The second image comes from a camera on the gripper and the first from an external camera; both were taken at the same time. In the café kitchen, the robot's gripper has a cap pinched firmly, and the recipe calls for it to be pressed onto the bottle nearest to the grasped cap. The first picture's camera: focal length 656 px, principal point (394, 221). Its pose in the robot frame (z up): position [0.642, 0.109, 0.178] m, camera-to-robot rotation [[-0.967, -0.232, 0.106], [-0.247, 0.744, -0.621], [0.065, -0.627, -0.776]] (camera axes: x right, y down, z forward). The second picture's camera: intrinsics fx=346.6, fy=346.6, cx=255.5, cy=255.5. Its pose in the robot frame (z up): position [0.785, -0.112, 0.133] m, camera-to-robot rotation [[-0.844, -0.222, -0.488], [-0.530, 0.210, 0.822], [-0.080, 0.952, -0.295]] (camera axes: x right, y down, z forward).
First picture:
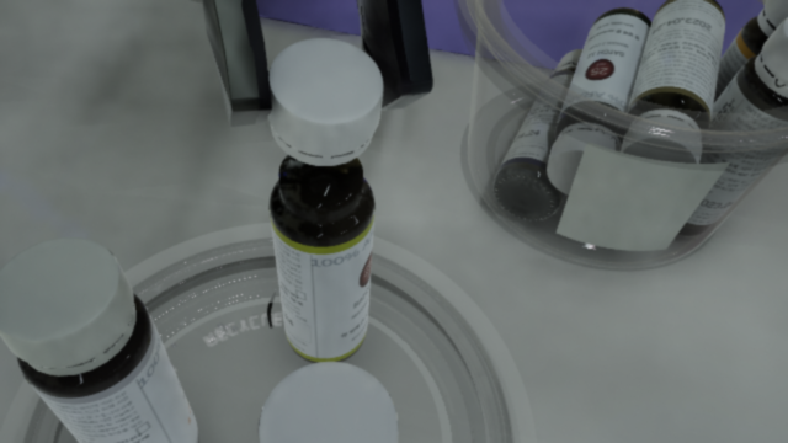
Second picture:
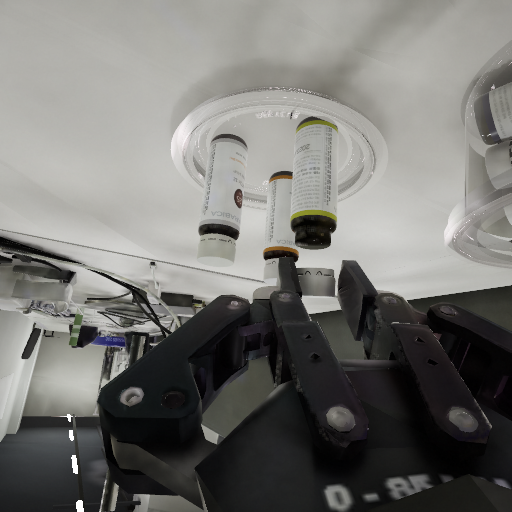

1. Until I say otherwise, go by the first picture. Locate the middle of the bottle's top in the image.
(321, 172)
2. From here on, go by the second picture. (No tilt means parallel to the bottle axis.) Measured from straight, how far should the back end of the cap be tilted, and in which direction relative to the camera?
10°, toward the camera
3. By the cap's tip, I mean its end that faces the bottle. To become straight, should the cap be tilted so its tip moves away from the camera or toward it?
It should be tilted so its tip moves away from the camera.
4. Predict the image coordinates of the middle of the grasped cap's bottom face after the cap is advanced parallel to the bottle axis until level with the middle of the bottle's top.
(313, 243)
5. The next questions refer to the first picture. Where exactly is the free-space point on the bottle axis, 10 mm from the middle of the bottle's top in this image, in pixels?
(320, 138)
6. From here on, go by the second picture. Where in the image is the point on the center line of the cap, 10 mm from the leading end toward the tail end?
(312, 289)
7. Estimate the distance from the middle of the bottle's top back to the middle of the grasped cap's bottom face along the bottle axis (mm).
14 mm
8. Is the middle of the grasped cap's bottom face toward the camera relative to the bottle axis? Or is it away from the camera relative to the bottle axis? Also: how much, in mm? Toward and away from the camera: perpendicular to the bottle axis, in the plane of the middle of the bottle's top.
0 mm
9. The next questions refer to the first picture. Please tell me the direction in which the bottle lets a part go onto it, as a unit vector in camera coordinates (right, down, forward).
[-0.07, 0.63, 0.78]
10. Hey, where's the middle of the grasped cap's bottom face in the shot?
(322, 124)
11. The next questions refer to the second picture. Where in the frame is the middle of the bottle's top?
(312, 244)
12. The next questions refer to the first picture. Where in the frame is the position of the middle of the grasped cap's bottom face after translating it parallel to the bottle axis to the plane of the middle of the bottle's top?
(323, 171)
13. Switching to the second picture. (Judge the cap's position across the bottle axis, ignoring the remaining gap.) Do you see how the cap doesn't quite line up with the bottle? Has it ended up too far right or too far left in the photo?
It's ended up too far right.
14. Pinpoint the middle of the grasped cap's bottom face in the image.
(313, 269)
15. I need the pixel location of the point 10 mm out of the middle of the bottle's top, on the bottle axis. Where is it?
(312, 262)
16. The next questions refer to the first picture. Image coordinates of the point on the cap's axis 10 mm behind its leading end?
(325, 91)
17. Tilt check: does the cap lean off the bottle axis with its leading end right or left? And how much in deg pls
left, 4°
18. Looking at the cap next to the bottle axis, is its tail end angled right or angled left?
right
